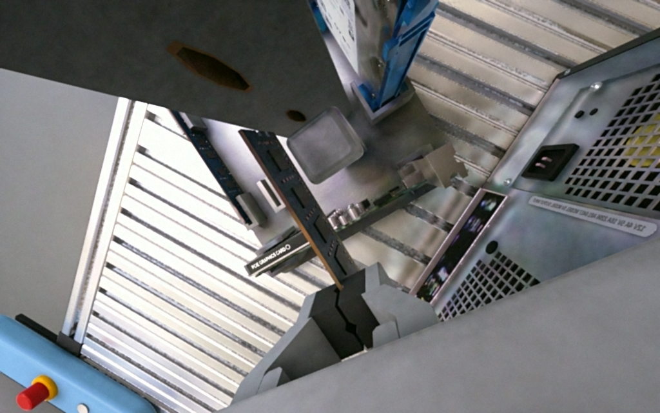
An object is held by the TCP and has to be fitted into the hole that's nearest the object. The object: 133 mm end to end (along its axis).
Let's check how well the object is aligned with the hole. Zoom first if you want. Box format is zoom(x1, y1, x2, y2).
zoom(50, 0, 420, 370)
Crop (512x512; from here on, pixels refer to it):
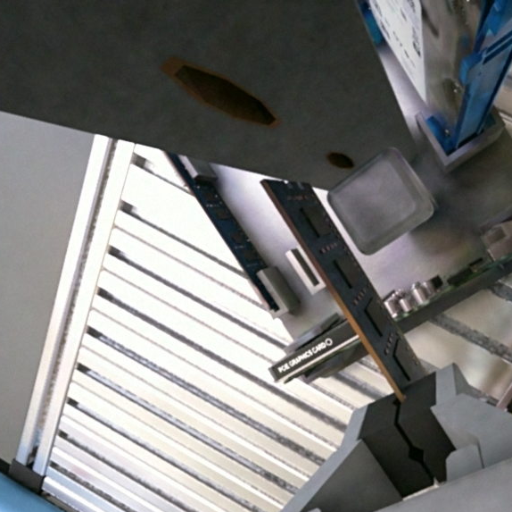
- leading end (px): [288, 182]
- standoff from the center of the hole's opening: 15.7 mm
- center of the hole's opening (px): [235, 102]
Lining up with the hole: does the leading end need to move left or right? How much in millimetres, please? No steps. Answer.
0.3 mm left
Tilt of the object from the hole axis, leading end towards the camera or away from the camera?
towards
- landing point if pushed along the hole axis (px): [254, 129]
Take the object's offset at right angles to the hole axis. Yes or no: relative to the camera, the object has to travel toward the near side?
Yes
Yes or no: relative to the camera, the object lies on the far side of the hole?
Yes
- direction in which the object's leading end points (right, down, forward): [-0.52, -0.84, -0.15]
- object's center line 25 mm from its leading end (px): [340, 264]
